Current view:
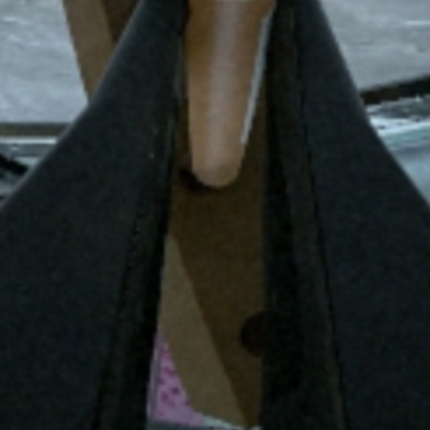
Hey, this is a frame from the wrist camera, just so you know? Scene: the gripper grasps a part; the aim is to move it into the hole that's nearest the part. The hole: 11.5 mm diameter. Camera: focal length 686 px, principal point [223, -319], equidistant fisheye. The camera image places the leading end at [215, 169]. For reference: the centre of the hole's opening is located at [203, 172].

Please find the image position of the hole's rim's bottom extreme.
[202, 195]
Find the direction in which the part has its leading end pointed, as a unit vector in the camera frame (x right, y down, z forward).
[-0.04, 0.87, 0.48]
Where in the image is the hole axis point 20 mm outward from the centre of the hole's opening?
[236, 155]
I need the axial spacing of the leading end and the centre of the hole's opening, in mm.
9 mm
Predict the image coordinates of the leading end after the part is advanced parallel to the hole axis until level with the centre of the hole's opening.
[202, 175]
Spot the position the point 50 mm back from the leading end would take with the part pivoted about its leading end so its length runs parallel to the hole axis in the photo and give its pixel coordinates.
[328, 109]
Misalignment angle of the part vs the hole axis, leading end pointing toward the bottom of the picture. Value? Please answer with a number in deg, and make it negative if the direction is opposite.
9
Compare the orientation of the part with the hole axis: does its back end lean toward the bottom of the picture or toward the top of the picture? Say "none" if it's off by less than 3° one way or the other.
Up
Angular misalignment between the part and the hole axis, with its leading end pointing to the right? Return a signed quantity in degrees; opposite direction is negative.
18
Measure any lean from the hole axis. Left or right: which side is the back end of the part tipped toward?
Left
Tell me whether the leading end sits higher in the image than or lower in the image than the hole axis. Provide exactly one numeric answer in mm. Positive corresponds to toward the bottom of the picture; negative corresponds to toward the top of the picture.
1
